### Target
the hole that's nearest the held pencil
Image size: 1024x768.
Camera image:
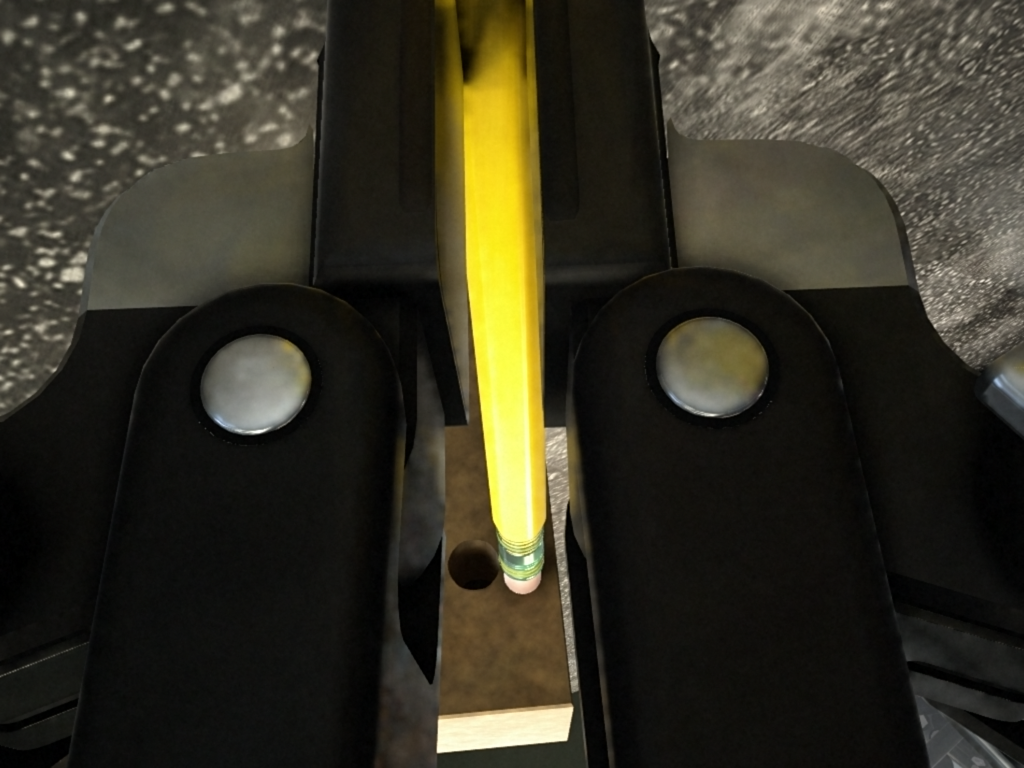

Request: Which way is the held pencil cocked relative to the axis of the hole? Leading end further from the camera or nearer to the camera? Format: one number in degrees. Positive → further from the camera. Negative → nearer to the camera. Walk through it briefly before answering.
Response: Leading end at [522, 577]
50 mm back along its center line: [514, 437]
If it were straight, that would be at [520, 466]
The difference has a component of 29.9 px further from the camera
At about 7.08 px/mm, that's 29.9 / 7.08 = 4.2 mm
Its tail end leans asin(4.2 / 50) = 5° that way, so its leading end points nearer to the camera
Answer: -5
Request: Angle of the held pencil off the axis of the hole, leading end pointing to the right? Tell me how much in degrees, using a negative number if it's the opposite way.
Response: 0
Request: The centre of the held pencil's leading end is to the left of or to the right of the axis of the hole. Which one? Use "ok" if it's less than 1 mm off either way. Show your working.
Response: Leading end at [522, 577], hole at [473, 564]
Gap along the axis ≈ 1.5 mm
Pushed straight in, it lands at [522, 580]
Its miss has a component of 47.3 px to the right
Scale that way ≈ 5.81 px/mm
Offset = 47.3 / 5.81 = 8.1 mm
Answer: Right
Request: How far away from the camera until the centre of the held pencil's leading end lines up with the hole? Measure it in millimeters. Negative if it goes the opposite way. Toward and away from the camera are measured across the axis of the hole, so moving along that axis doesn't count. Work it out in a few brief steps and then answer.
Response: Leading end at [522, 577], hole at [473, 564]
Gap along the axis ≈ 1.5 mm
Pushed straight in, it lands at [522, 580]
Its miss has a component of 20.4 px nearer to the camera
Scale that way ≈ 5.64 px/mm
Offset = 20.4 / 5.64 = 3.6 mm
Answer: 3.6
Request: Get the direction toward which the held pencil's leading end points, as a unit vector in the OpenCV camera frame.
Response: [0.03, 0.52, 0.85]
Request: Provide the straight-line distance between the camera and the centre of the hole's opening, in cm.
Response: 19.1 cm
